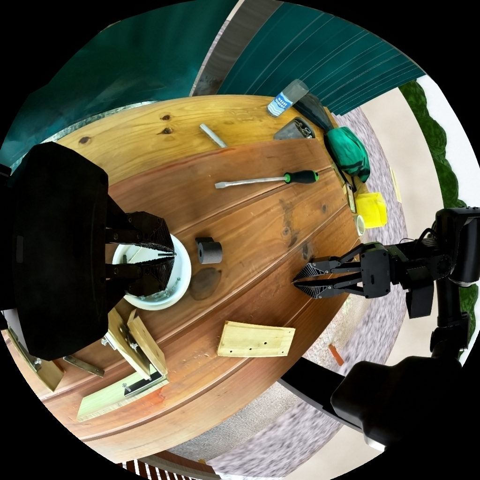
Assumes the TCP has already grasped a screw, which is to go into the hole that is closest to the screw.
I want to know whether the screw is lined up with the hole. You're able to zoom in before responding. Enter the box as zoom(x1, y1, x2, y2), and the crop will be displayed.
zoom(140, 210, 240, 310)
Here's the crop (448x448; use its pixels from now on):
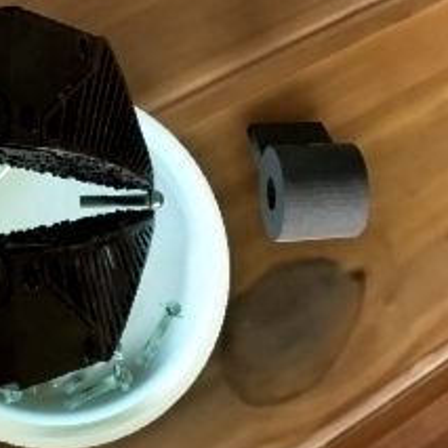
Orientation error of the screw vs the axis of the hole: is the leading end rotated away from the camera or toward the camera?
toward
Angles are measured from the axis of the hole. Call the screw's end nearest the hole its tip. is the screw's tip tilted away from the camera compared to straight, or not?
no
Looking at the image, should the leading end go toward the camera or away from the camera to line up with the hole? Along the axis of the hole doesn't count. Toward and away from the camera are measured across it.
away
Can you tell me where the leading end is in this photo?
x=163, y=199
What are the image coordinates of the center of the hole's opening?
x=271, y=193
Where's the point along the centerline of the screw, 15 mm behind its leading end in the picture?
x=108, y=201
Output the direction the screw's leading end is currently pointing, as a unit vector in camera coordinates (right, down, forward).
[0.97, -0.03, 0.26]
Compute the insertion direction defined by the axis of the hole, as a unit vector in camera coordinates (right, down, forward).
[0.89, -0.02, 0.46]
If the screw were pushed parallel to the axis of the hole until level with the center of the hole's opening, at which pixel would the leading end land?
x=279, y=193
